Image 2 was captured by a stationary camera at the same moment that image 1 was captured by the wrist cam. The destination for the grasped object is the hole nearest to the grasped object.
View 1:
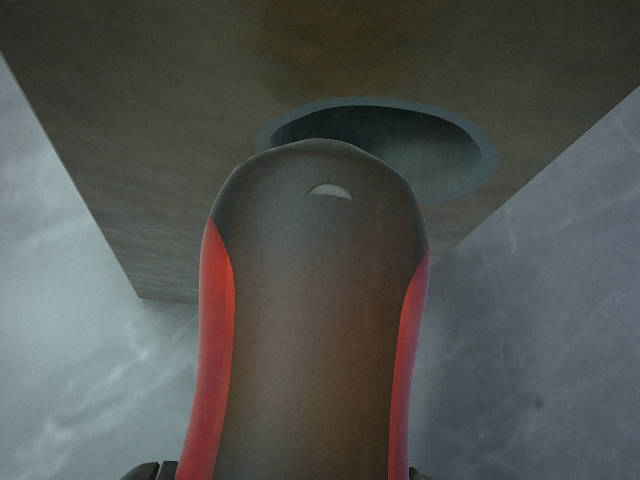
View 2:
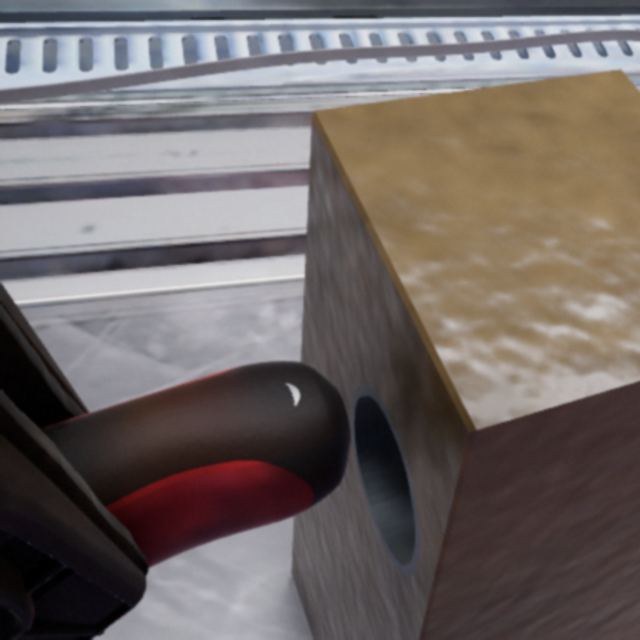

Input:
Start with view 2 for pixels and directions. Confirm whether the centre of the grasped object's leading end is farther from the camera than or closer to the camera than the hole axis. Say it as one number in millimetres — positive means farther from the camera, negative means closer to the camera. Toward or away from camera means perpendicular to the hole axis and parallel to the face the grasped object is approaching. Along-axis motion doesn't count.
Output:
-4.0
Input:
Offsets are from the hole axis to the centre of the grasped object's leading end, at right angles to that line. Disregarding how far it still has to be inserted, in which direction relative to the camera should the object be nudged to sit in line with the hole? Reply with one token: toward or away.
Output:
away
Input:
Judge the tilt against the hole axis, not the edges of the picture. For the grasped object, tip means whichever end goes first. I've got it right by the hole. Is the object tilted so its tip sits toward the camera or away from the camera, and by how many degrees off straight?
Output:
Tip toward the camera, 4.8°
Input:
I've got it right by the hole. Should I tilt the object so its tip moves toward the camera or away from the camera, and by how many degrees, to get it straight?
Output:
Tip away from the camera, 4.8°
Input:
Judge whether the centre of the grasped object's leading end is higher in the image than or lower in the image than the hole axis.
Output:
Higher
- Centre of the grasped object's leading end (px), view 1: (326, 154)
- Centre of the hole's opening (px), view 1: (374, 161)
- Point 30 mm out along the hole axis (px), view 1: (351, 456)
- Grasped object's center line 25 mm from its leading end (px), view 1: (296, 436)
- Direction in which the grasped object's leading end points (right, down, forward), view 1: [0.10, -0.97, 0.21]
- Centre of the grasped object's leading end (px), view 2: (342, 414)
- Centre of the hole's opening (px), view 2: (383, 478)
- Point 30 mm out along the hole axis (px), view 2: (146, 552)
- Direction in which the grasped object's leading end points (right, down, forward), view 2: [0.89, -0.26, 0.38]
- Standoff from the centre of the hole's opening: 4.0 mm
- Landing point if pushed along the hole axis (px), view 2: (372, 406)
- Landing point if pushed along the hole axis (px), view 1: (330, 115)
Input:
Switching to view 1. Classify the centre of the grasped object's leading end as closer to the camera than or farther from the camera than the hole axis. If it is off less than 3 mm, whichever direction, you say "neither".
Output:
Closer
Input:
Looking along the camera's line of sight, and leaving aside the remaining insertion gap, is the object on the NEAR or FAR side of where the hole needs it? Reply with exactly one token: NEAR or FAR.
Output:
NEAR
